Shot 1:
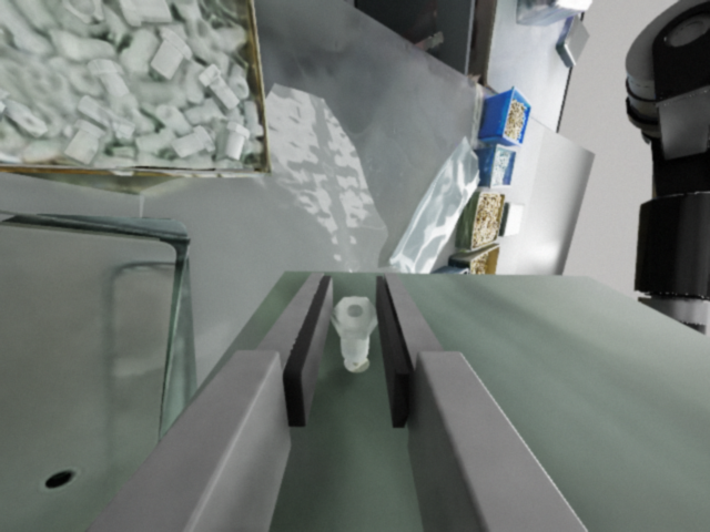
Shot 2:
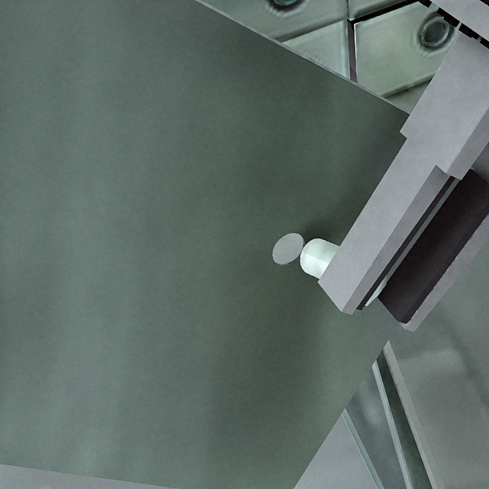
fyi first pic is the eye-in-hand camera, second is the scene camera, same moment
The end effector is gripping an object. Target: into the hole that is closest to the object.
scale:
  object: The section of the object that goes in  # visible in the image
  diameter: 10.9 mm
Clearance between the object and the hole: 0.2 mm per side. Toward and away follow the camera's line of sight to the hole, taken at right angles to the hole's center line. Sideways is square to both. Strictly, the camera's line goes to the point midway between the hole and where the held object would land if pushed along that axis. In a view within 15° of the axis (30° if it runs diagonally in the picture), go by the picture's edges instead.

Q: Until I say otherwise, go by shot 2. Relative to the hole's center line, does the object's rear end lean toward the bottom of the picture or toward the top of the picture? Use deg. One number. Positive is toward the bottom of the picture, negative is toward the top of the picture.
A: -13
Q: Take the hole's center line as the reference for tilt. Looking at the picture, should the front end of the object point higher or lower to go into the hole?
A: higher
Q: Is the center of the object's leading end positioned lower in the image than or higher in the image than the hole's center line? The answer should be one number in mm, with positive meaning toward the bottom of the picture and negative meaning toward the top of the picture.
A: -3.8
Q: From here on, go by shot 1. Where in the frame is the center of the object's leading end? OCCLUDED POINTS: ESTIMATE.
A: (354, 351)
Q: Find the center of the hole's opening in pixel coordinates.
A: (356, 362)
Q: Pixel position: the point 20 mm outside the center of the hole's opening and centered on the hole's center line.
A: (357, 325)
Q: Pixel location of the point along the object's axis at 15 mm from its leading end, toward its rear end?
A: (354, 328)
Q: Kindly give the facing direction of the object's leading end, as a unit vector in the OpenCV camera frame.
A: [0.00, 0.78, 0.62]
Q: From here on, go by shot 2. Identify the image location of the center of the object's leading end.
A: (313, 255)
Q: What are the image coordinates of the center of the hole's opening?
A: (288, 249)
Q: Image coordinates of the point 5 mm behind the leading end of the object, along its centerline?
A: (323, 260)
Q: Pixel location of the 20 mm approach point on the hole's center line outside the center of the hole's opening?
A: (322, 282)
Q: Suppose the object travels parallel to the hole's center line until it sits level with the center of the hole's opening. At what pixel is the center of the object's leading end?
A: (296, 239)
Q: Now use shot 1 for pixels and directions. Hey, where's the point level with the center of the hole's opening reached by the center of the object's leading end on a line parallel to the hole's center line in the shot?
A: (354, 369)
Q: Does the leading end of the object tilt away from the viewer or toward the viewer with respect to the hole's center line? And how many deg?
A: 14° away
